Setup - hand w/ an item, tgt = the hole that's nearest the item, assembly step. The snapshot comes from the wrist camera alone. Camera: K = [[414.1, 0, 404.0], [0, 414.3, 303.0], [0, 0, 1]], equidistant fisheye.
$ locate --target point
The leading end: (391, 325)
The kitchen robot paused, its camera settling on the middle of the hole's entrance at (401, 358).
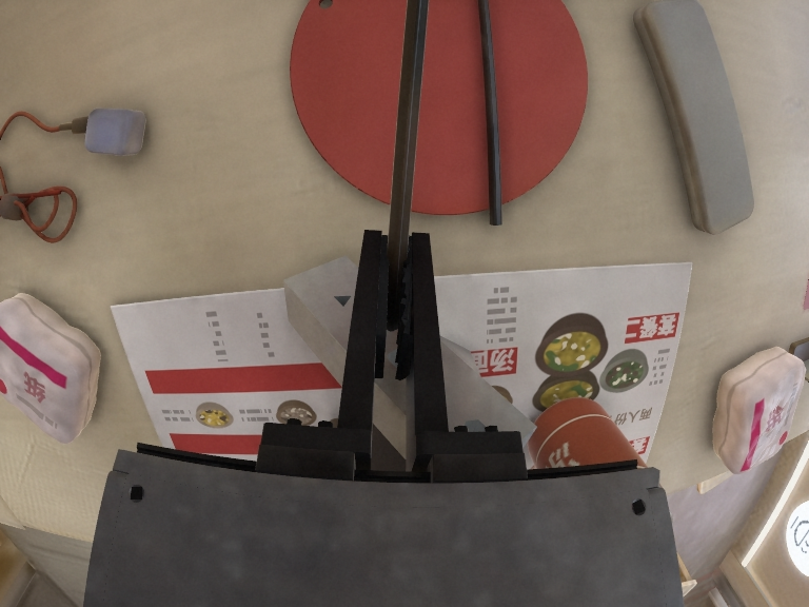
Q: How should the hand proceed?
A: Tilt the item's back end 7° closer to the camera, pivoting on its leading end. Shift the item 5.3 mm right and 3.1 mm closer to the camera. Then guide it straight in.
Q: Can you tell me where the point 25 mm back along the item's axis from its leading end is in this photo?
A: (395, 269)
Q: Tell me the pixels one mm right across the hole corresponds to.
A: 2.4
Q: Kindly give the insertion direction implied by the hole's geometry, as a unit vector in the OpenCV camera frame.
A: [-0.09, 0.74, 0.67]
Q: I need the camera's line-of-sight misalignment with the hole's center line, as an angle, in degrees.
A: 41
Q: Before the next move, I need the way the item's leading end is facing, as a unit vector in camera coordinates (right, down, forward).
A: [-0.08, 0.82, 0.56]
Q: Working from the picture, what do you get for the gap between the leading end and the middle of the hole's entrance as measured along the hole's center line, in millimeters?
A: 14.8
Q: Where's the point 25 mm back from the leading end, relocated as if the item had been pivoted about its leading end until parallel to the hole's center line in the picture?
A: (396, 275)
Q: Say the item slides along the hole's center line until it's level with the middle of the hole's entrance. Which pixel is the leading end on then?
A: (389, 350)
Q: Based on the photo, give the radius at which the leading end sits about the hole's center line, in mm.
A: 6.1
